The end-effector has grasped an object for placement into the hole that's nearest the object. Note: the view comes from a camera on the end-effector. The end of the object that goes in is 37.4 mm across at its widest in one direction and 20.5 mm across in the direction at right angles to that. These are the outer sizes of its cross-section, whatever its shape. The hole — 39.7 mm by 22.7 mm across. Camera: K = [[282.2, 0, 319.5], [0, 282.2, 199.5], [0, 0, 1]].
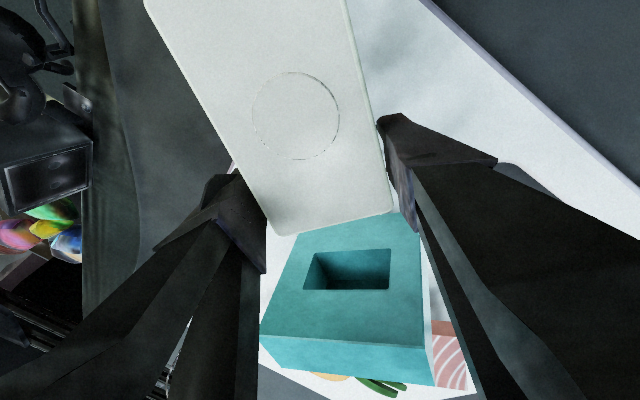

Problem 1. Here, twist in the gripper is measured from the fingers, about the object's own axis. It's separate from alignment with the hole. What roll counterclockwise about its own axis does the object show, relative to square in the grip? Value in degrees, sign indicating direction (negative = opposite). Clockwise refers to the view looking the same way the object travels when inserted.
-1
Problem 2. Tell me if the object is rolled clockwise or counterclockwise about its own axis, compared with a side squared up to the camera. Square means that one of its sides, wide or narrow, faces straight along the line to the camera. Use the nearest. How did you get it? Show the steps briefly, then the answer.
Across its leading end, its midline runs from (284, 219) to (390, 192)
Square to the camera, that would run from (283, 227) to (386, 185)
So it's rolled about 14° clockwise
=> Clockwise
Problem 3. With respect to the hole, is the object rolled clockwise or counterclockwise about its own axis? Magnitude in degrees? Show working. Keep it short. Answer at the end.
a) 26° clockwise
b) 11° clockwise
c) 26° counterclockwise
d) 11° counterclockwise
Across its leading end, its midline runs from (284, 219) to (390, 192)
Matched to the hole, that would run from (286, 213) to (390, 198)
So it's rolled about 11° counterclockwise
=> d
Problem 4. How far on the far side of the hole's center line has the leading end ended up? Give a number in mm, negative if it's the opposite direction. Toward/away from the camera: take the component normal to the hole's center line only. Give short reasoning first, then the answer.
Leading end at (334, 206), hole at (346, 268)
Gap along the axis ≈ 46.0 mm
Pushed straight in, it lands at (368, 292)
Its miss has a component of 30.5 px toward the camera
Scale that way ≈ 1.81 px/mm
Offset = 30.5 / 1.81 = 16.9 mm
=> -16.9
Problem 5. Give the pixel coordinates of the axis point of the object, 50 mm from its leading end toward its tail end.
(267, 42)
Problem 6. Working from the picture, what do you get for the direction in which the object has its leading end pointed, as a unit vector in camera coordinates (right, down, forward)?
[0.34, 0.79, 0.51]
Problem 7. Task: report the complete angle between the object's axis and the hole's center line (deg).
1°
